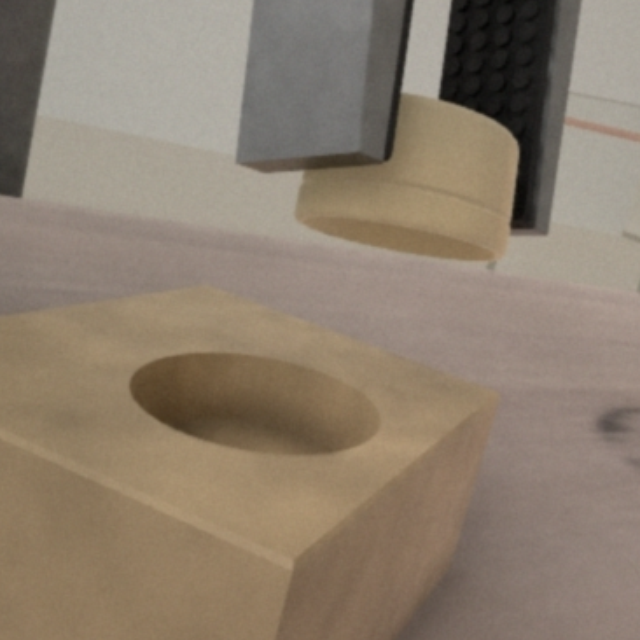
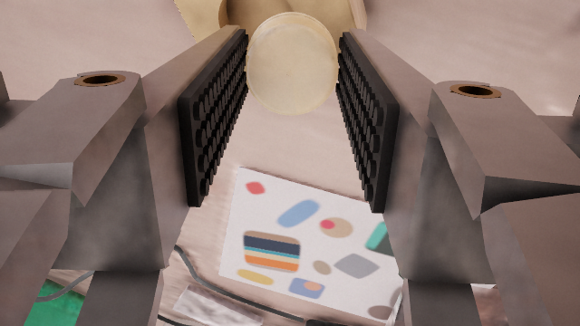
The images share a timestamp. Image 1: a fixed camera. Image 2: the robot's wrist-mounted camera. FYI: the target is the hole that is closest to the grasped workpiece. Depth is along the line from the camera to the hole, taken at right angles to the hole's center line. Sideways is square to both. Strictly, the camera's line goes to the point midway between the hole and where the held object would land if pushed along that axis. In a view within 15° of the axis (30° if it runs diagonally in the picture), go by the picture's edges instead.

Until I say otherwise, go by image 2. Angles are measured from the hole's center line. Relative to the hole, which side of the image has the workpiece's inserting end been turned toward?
Left

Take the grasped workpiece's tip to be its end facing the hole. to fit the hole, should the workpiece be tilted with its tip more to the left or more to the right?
right

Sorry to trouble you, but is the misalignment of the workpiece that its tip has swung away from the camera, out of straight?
Yes

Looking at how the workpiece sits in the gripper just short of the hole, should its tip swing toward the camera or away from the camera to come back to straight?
Its tip should swing 16.7° toward the camera.

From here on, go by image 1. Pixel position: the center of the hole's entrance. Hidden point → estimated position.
[262, 397]

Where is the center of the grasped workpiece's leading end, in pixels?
[401, 240]

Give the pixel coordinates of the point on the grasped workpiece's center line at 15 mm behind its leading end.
[419, 138]

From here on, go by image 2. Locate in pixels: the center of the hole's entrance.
[257, 24]

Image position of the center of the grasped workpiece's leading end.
[291, 58]

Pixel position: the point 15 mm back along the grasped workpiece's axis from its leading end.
[291, 71]

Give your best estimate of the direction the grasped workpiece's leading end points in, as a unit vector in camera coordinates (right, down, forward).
[0.02, -0.50, 0.87]

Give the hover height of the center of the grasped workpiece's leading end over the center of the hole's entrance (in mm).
22.3 mm

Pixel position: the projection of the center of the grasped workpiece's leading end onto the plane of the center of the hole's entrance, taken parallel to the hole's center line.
[302, 28]

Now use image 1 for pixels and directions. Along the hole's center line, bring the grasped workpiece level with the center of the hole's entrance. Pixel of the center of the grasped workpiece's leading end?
[362, 385]
